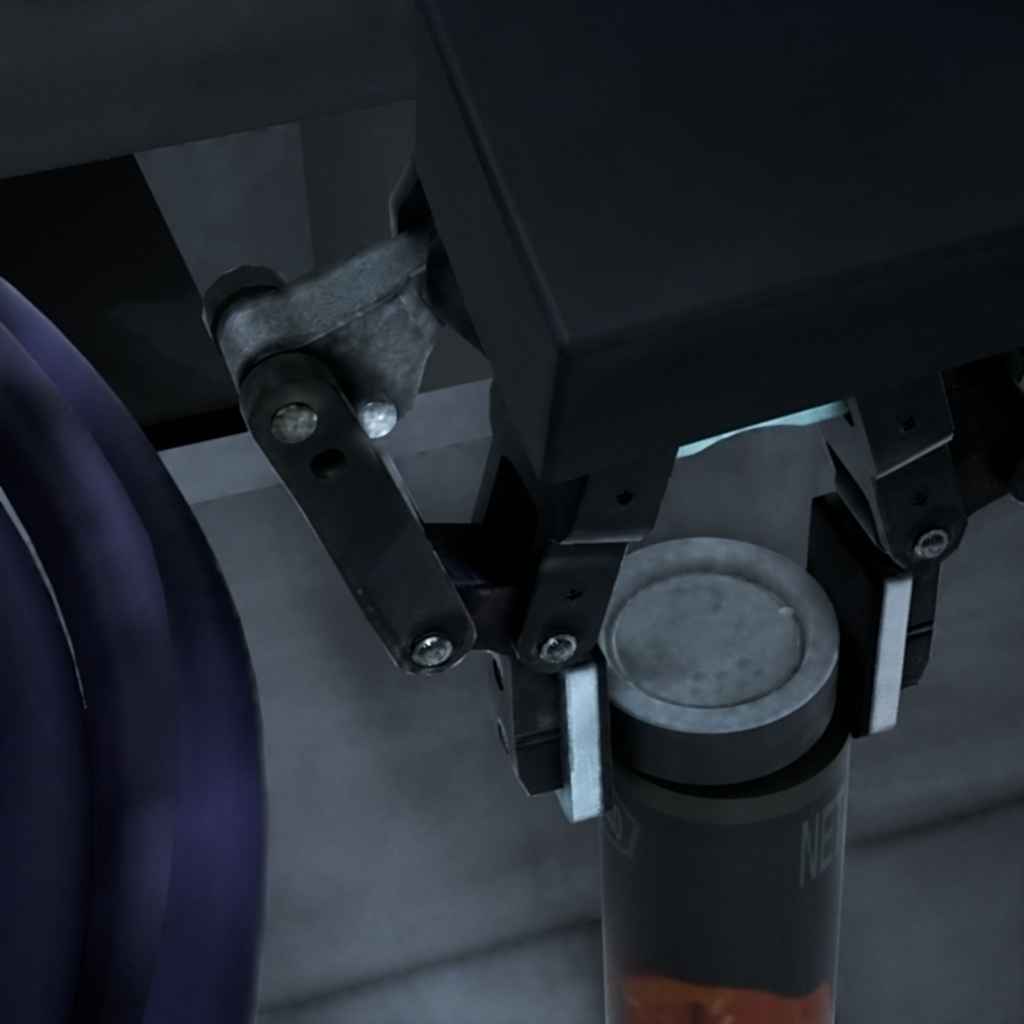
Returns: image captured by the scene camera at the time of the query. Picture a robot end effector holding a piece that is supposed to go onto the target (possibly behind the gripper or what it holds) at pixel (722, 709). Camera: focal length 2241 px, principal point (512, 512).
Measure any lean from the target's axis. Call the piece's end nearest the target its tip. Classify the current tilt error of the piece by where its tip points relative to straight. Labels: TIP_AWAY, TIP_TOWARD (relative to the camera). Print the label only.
TIP_AWAY

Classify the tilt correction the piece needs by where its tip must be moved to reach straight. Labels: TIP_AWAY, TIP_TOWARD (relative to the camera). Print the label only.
TIP_TOWARD

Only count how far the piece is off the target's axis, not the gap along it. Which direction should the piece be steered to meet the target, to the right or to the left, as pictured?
It should be steered to the right.

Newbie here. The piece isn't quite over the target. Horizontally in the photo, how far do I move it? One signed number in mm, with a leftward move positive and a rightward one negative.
-2.8 mm

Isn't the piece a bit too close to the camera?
Yes

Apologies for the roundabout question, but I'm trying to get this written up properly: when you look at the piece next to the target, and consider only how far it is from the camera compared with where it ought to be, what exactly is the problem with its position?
It's too close to the camera
